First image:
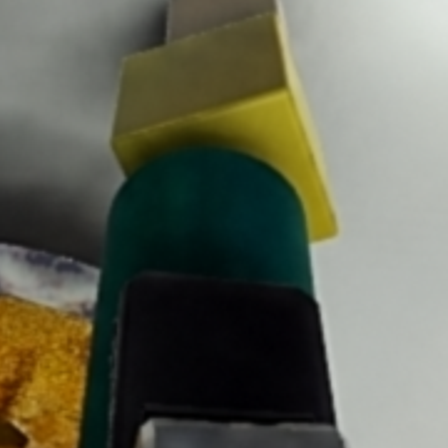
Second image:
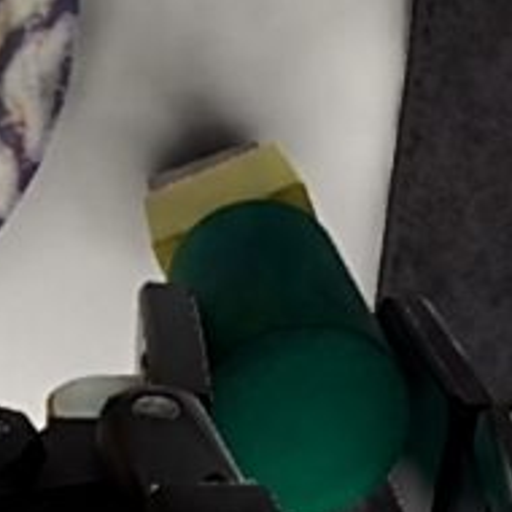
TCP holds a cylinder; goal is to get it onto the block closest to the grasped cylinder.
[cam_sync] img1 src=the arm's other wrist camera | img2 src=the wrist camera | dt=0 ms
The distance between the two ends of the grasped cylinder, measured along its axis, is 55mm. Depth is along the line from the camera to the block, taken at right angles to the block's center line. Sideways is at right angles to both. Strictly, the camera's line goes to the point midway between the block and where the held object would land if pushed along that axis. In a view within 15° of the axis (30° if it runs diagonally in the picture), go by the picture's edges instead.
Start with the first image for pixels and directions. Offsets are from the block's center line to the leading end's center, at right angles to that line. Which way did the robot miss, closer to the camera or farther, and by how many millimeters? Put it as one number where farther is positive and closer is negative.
+1.5 mm

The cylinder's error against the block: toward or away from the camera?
Away

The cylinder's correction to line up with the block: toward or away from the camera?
Toward

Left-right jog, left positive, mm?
-3.3 mm

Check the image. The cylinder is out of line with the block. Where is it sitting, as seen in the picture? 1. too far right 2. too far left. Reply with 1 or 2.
2

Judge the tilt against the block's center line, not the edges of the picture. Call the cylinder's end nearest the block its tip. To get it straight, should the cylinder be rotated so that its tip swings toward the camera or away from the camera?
Away from the camera

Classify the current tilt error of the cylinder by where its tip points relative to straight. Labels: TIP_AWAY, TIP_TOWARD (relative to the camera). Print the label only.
TIP_TOWARD
